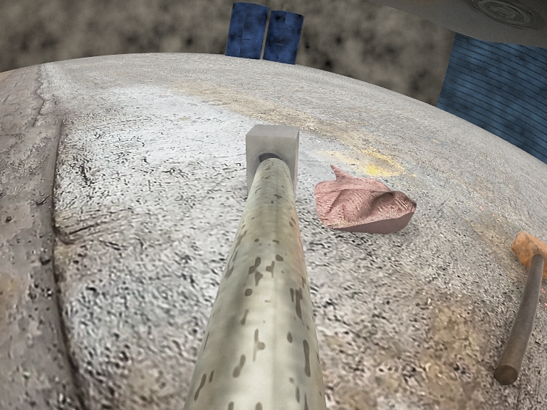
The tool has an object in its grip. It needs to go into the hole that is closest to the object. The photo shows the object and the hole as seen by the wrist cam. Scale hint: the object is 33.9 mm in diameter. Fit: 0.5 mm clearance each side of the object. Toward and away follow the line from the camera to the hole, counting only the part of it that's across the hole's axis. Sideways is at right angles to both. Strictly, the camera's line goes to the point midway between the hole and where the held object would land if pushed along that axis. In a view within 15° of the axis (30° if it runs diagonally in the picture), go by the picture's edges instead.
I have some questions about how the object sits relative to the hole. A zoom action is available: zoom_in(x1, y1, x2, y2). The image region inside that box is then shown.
zoom_in(210, 140, 340, 270)
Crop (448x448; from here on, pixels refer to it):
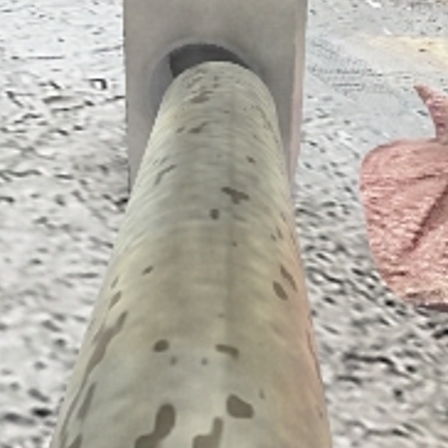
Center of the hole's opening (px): (203, 96)
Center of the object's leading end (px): (217, 118)
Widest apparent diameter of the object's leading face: 117 px
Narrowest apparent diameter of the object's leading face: 113 px
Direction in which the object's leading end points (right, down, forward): [0.02, -0.34, 0.94]
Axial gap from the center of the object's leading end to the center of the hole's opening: 18.9 mm
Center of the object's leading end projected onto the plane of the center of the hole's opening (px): (227, 93)
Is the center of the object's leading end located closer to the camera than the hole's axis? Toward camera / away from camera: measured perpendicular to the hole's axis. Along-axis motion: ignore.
Yes
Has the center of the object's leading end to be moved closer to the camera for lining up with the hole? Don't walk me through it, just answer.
No
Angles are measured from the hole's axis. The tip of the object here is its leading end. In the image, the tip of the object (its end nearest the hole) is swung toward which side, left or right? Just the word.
left
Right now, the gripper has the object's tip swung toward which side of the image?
Left
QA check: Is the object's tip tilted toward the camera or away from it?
The tip is tilted 12.8° away from the camera.
